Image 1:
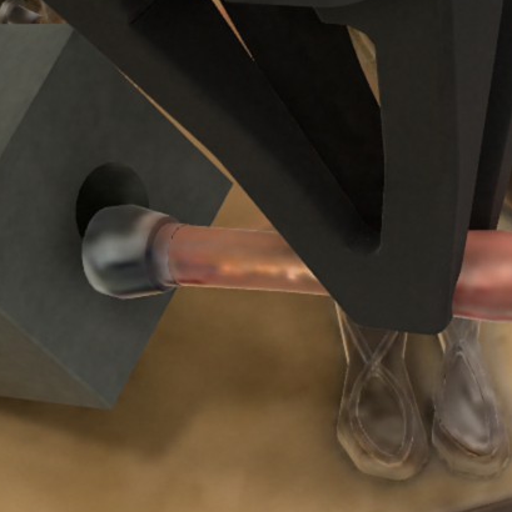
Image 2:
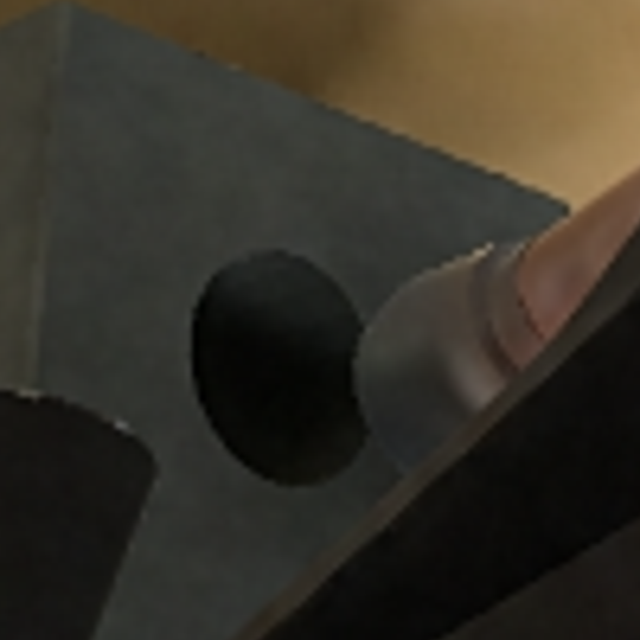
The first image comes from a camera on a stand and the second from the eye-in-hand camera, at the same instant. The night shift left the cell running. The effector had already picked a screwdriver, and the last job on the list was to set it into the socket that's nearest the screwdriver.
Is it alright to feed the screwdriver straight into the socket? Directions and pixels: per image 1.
Not yet. Tilt the screwdriver's back end 14 deg toward the viewer, pivoting on its leading end. Move the screwdriver 5.9 mm toward the top of the picture and 5.7 mm away from the viewer. Then guide it straight in.
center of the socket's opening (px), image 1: [112, 210]
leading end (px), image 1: [97, 249]
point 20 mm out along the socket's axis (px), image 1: [203, 215]
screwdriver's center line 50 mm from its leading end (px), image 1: [390, 268]
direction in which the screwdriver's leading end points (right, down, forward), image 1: [-0.86, -0.05, 0.50]
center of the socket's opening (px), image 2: [285, 367]
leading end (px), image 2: [424, 413]
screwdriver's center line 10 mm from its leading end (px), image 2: [522, 343]
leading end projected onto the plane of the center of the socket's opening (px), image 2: [384, 425]
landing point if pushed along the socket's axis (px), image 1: [81, 248]
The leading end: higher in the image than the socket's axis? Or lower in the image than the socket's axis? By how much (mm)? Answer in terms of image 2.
lower, 5.1 mm
